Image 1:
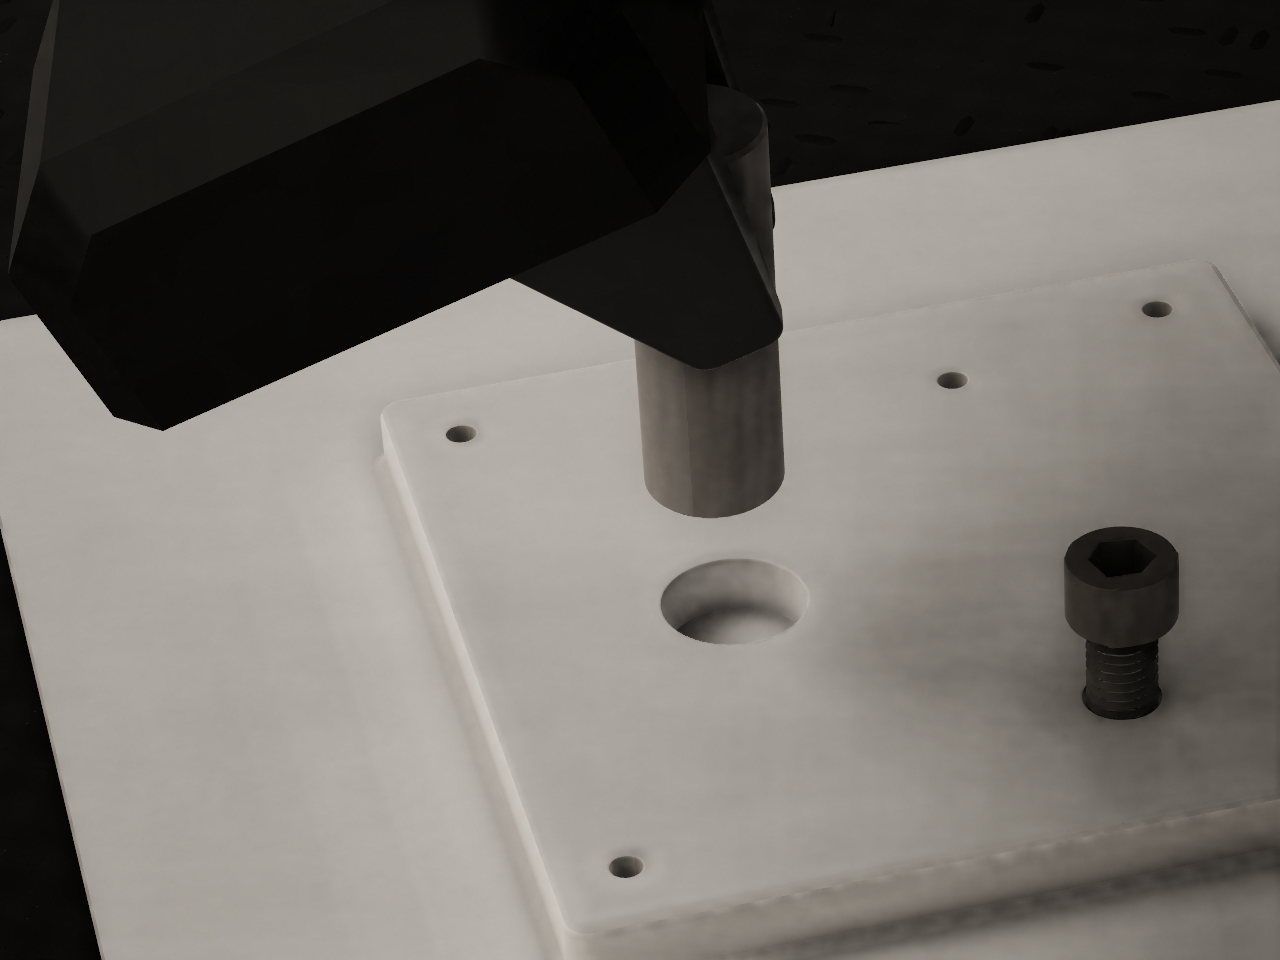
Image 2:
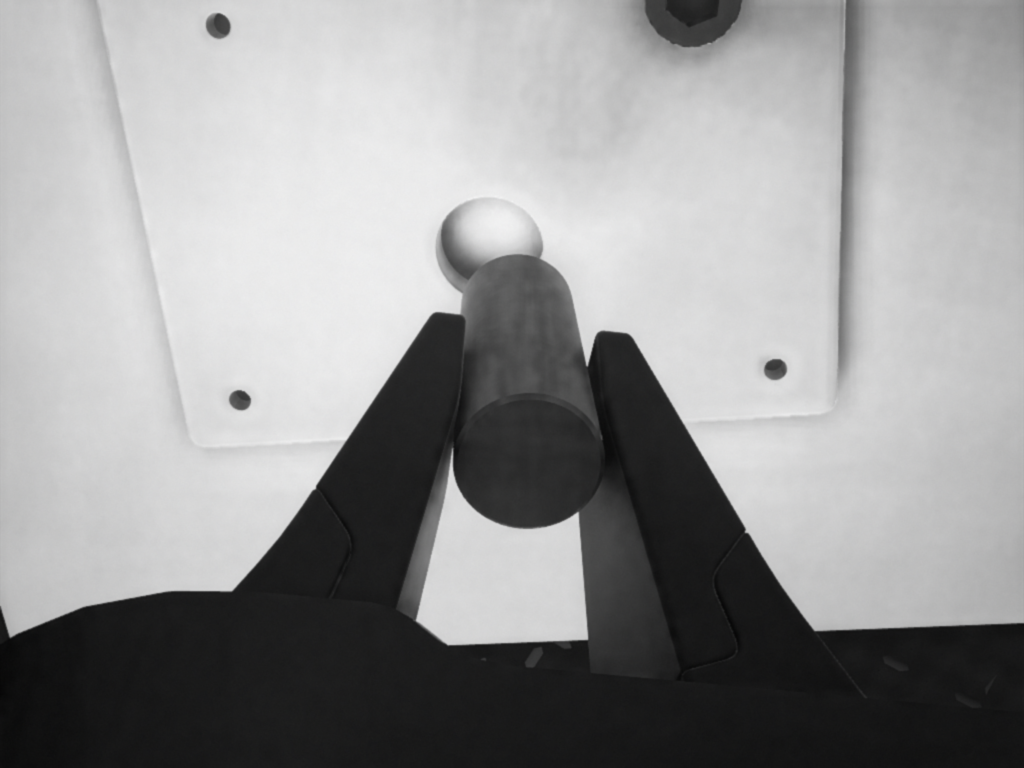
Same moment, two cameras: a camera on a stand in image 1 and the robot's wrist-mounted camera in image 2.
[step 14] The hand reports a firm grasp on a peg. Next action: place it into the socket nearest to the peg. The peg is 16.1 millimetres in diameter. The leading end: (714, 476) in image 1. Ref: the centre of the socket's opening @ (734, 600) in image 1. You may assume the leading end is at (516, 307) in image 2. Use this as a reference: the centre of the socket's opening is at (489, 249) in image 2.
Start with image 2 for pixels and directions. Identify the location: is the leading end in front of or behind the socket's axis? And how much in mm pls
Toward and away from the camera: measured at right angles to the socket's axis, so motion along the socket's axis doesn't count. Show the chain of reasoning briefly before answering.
Image 2: leading end at (516, 307), socket at (489, 249)
Image 1: leading end at (714, 476), socket at (734, 600)
Let g be the gap along the axis, d the offset away from image 2's camera, and s the offset to the right in image 2
s ≈ 5.9 mm
In image 2 it looks 6.9 mm out along the axis: 0.29 g + 0.96 d - 0.05 s = 6.9
In image 1 it looks 14.2 mm out along the axis: 0.82 g + 0.04 d - 0.58 s = 14.2
Solving: g = 21.4 mm, d = 1.0 mm
Answer: 1.0 mm behind
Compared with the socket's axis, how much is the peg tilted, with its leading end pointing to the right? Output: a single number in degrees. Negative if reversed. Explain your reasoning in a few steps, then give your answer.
Leading end at (516, 307)
30 mm back along its center line: (523, 391)
If it were straight, that would be at (503, 389)
The difference has a component of 19.7 px to the right
At about 8.32 px/mm, that's 19.7 / 8.32 = 2.4 mm
Its rear end leans asin(2.4 / 30) = 5° that way, so its leading end points to the left
Answer: -5
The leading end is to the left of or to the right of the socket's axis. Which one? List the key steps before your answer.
Leading end at (516, 307), socket at (489, 249)
Gap along the axis ≈ 21.5 mm
Pushed straight in, it lands at (524, 262)
Its miss has a component of 36.6 px to the right
Scale that way ≈ 6.25 px/mm
Offset = 36.6 / 6.25 = 5.9 mm
Answer: right
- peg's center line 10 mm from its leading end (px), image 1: (710, 407)
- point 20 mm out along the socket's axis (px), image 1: (725, 459)
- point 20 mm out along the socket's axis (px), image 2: (479, 288)
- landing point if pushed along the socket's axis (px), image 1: (723, 629)
